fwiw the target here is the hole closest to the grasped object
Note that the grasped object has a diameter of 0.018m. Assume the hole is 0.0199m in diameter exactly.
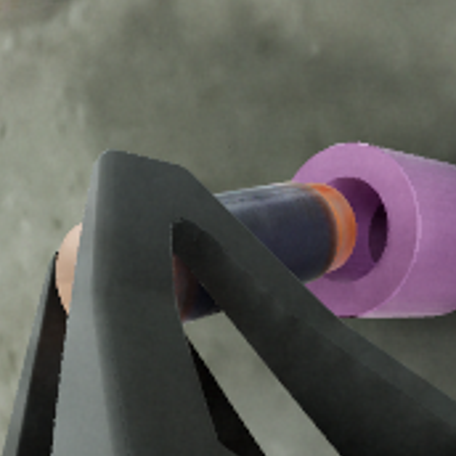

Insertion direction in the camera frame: [0.53, 0.03, 0.85]
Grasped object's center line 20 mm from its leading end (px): (254, 242)
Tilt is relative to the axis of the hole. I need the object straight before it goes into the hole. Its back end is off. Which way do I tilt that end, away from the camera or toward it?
Away from the camera.
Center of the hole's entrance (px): (343, 229)
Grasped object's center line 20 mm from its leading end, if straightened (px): (244, 219)
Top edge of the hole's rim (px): (349, 176)
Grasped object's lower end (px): (318, 227)
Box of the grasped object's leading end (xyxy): [280, 182, 357, 272]
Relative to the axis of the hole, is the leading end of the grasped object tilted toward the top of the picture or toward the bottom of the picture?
Up
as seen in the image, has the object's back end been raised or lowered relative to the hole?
it's been lowered.
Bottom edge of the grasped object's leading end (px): (317, 272)
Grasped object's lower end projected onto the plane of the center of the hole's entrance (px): (343, 230)
